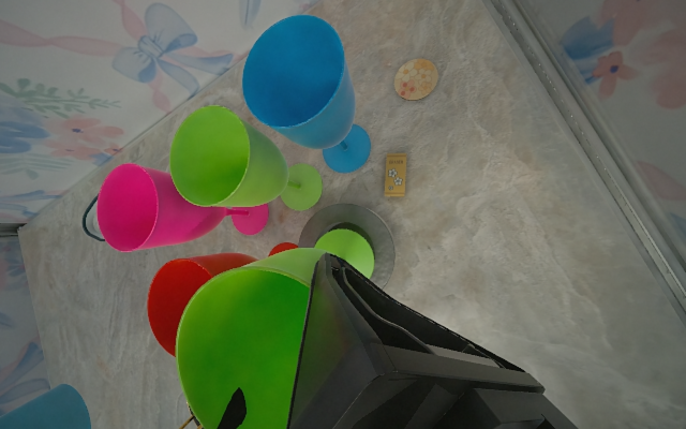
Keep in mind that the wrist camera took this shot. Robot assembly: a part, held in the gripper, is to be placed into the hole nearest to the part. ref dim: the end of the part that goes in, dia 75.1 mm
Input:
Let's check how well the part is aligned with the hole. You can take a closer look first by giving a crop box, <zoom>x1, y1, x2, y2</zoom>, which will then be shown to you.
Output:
<zoom>160, 139, 450, 429</zoom>
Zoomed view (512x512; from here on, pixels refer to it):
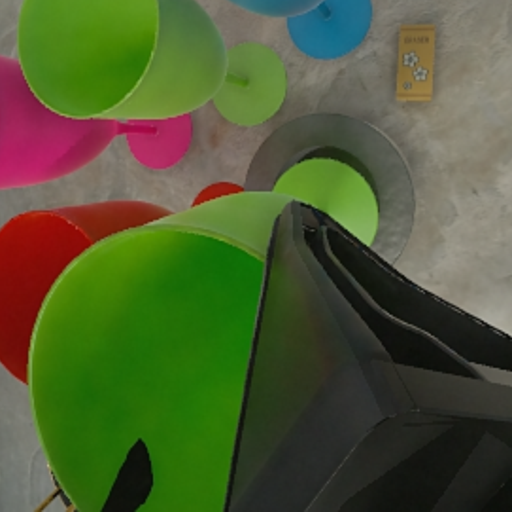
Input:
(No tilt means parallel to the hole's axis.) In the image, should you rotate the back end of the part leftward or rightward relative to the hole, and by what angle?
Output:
Leftward, 4.0°
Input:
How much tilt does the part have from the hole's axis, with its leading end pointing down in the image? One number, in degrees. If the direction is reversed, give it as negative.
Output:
-4.1
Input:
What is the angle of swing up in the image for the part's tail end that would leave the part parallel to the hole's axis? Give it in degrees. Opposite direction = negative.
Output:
4.1
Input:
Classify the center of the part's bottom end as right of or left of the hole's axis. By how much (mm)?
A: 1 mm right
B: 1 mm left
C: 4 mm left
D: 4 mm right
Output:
D
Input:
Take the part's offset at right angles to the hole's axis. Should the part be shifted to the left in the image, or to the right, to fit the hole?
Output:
It should be shifted to the left.
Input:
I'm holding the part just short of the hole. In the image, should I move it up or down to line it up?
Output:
up
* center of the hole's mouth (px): [323, 201]
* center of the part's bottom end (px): [322, 213]
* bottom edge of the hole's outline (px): [323, 258]
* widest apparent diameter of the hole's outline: 113 px
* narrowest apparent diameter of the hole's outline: 106 px
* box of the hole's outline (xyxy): [271, 145, 379, 257]
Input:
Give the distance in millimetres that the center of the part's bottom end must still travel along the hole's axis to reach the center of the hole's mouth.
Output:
Hard to tell at this size: about 0 to 25 mm. A closer look would help.
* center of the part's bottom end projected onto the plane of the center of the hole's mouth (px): [329, 208]
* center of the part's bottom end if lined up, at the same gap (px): [316, 206]
